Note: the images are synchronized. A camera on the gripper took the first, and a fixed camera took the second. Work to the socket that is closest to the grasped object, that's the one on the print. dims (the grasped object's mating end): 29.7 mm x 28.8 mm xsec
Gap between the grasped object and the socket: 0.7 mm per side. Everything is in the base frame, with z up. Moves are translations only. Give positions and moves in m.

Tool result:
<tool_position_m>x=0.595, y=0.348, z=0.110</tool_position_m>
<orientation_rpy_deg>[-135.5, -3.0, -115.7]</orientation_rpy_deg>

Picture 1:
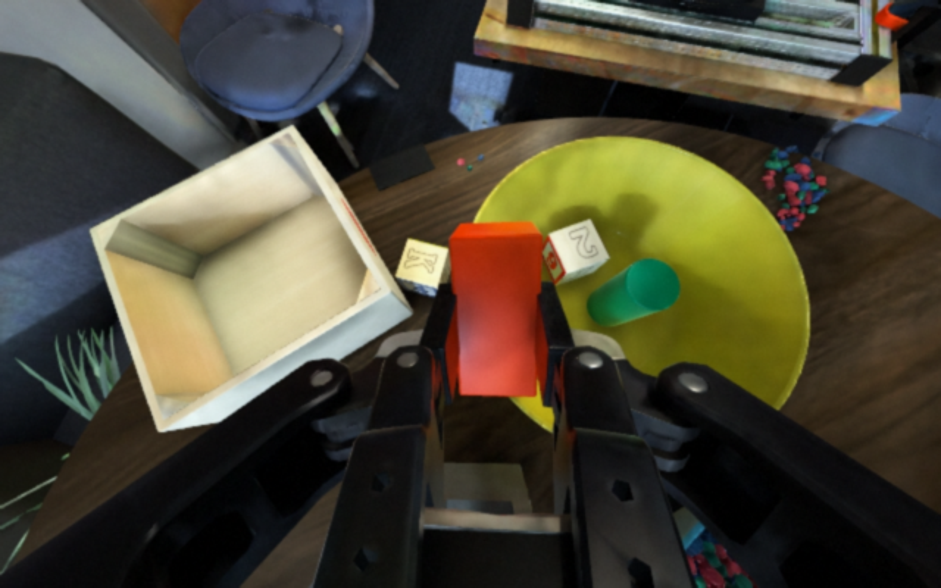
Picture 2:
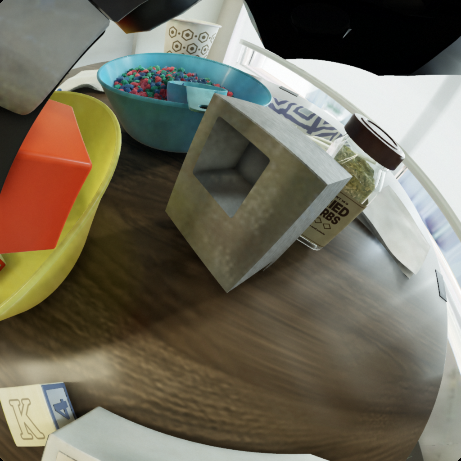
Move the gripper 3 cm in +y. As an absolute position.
x=0.595, y=0.378, z=0.110
